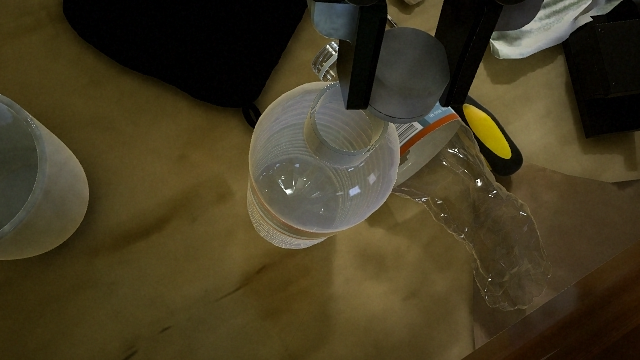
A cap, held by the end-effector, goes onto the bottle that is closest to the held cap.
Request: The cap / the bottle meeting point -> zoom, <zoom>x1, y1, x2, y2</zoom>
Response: <zoom>250, 0, 500, 250</zoom>
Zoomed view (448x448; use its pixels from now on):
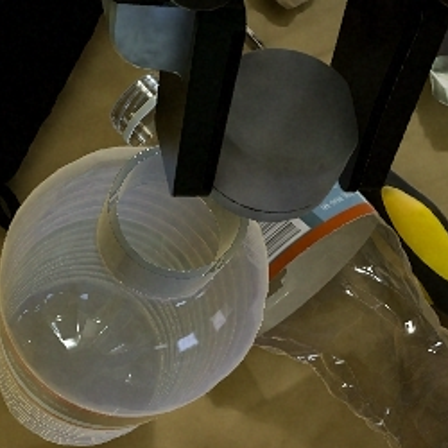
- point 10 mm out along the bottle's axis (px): (192, 190)
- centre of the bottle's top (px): (180, 209)
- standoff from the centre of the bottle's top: 3.5 mm
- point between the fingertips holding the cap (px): (263, 155)
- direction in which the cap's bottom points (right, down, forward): [-0.10, 0.38, 0.92]
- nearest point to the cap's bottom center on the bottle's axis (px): (184, 203)
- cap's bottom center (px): (263, 159)
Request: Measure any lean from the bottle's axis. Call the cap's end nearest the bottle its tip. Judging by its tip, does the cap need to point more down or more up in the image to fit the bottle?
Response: up
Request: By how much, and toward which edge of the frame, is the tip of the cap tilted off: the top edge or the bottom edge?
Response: 11° toward the bottom edge
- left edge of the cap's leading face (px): (190, 157)
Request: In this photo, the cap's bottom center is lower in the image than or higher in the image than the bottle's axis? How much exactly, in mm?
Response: higher, 9.0 mm
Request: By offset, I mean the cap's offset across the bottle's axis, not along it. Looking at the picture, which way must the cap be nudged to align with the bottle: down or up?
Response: Down
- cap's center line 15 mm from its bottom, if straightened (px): (291, 125)
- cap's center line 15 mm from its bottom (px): (285, 108)
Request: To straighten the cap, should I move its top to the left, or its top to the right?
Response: Top to the right
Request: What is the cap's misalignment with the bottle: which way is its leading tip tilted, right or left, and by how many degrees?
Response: Right, 3 degrees
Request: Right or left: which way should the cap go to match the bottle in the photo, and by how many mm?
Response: Left, 14.6 mm
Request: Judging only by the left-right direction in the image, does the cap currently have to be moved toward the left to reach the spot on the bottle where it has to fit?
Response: Yes
